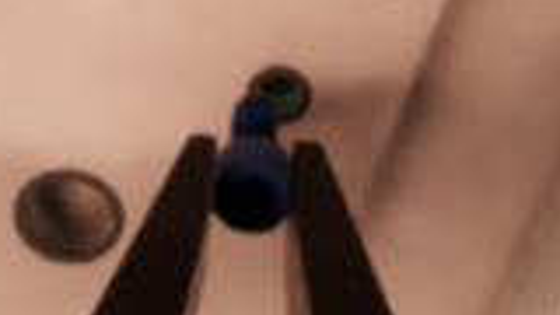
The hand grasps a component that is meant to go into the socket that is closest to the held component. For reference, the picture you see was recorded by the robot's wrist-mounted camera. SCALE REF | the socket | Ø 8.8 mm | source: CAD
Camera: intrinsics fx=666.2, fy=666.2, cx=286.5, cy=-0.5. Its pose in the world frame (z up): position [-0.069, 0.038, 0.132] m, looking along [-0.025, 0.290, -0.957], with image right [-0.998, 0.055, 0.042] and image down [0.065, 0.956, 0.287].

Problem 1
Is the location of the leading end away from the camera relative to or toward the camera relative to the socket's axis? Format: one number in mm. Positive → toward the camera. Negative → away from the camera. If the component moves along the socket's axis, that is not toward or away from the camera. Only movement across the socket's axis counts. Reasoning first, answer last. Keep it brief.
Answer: Leading end at (253, 114), socket at (278, 96)
Gap along the axis ≈ 2.7 mm
Pushed straight in, it lands at (253, 108)
Its miss has a component of 10.8 px away from the camera
Scale that way ≈ 4.77 px/mm
Offset = 10.8 / 4.77 = 2.3 mm
=> -2.3
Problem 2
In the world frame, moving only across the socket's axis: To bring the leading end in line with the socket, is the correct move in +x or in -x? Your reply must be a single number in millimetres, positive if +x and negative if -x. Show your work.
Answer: Move right ≈ 4.8 mm, along [-1.00, 0.04, 0.00]
Move away from the camera ≈ -2.3 mm, along [0.04, 1.00, 0.00]
x: 4.8 × -1.0 + -2.3 × 0.04 = -4.9 mm
=> -4.9
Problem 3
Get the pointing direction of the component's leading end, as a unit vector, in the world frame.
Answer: [0.00, 0.00, -1.00]
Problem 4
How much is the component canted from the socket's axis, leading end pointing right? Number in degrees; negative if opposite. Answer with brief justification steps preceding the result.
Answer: Leading end at (253, 114)
20 mm back along its center line: (253, 171)
If it were straight, that would be at (253, 171)
The difference has a component of 0.2 px right
At about 6.28 px/mm, that's 0.2 / 6.28 = 0.0 mm
Its rear end leans asin(0.0 / 20) = 0° that way
=> 0
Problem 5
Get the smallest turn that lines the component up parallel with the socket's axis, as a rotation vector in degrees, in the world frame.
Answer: [0, 0, 0]
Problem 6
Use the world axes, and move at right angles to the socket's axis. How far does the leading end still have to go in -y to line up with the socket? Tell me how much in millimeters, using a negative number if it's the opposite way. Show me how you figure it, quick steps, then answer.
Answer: Move right ≈ 4.8 mm, along [-1.00, 0.04, 0.00]
Move away from the camera ≈ -2.3 mm, along [0.04, 1.00, 0.00]
y: 4.8 × 0.04 + -2.3 × 1.0 = -2.1 mm
=> 2.1
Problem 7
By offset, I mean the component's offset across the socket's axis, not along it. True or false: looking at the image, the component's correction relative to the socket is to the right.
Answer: True
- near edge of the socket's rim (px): (278, 75)
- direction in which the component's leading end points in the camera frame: [-0.04, -0.29, 0.96]
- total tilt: 0°
